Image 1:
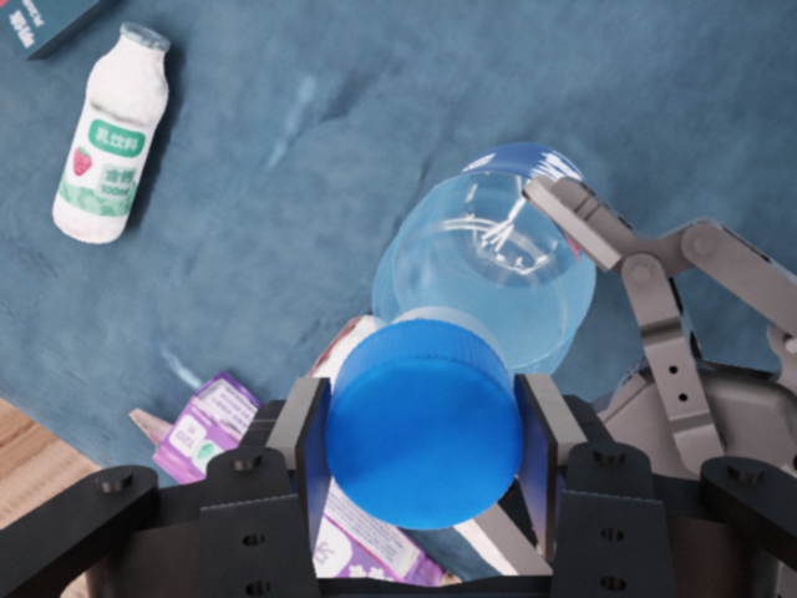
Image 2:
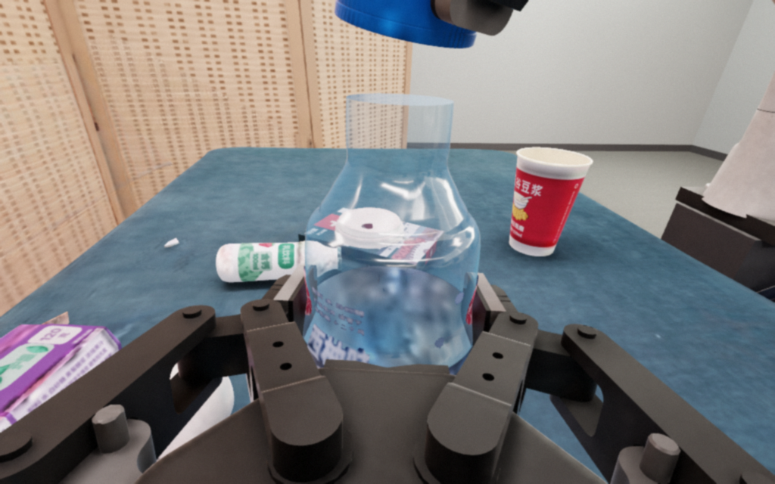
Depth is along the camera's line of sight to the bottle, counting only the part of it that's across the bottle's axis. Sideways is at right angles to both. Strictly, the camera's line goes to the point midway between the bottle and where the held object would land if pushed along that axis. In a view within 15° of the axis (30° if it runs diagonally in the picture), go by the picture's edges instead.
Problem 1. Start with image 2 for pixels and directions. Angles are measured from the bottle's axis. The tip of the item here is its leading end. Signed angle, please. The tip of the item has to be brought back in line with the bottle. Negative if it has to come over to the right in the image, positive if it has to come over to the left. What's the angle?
-9°

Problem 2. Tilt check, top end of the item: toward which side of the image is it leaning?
Right

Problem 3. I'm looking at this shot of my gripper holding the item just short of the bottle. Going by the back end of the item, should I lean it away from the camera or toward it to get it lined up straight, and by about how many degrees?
Away from the camera, 11°
